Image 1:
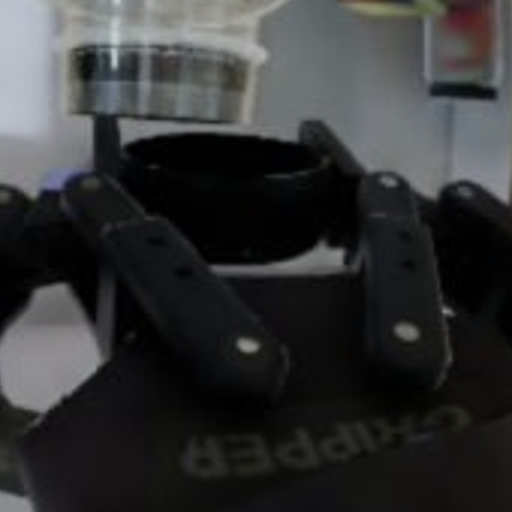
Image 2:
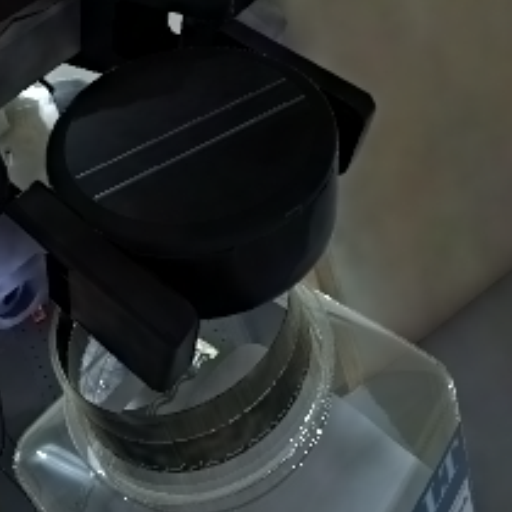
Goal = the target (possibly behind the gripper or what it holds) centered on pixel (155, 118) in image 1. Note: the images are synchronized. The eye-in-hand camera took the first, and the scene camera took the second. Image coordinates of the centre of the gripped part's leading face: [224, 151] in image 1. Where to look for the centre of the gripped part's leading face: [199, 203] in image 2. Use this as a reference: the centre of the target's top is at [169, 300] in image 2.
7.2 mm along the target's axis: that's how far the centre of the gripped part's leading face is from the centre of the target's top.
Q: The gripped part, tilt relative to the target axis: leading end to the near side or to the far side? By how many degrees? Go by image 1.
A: 10 deg to the near side

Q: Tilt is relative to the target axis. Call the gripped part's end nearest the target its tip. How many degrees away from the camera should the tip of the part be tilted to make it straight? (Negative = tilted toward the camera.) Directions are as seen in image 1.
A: 10°

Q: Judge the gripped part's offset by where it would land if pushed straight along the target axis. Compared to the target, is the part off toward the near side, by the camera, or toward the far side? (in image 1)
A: Toward the near side, 1.1 mm.

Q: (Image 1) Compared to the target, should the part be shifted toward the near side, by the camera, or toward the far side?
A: Toward the far side, 1.1 mm.
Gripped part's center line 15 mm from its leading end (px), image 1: [220, 207]
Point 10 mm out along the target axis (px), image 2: [153, 264]
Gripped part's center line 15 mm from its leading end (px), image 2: [191, 149]
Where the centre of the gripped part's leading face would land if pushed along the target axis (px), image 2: [209, 228]
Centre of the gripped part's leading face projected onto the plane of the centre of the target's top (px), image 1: [226, 123]

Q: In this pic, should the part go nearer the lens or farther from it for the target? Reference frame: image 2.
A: Nearer
